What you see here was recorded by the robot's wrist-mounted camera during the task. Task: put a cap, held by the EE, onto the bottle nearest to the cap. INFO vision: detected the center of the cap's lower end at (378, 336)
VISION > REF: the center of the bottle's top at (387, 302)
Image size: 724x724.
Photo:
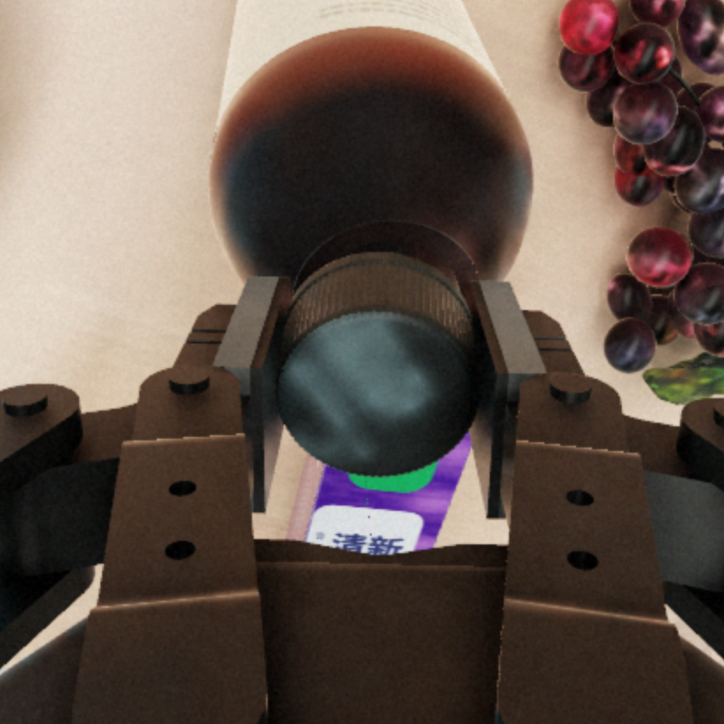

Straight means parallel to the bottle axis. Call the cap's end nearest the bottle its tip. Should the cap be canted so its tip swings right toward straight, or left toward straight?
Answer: Left
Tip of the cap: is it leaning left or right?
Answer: Right.
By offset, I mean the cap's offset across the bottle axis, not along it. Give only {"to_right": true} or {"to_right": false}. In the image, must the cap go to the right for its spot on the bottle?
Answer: {"to_right": true}
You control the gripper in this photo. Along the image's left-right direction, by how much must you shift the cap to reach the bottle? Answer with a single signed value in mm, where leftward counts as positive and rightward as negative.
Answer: -2.2 mm
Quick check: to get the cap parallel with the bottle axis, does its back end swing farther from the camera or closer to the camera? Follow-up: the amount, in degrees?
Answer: farther, 8°
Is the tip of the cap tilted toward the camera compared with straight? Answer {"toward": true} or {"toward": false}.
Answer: {"toward": false}
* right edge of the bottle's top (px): (481, 289)
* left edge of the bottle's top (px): (292, 314)
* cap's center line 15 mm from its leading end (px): (377, 389)
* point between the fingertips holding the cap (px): (377, 347)
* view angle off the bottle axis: 37°
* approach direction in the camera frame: [-0.06, -0.55, 0.83]
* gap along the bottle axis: 9.1 mm
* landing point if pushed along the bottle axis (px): (373, 302)
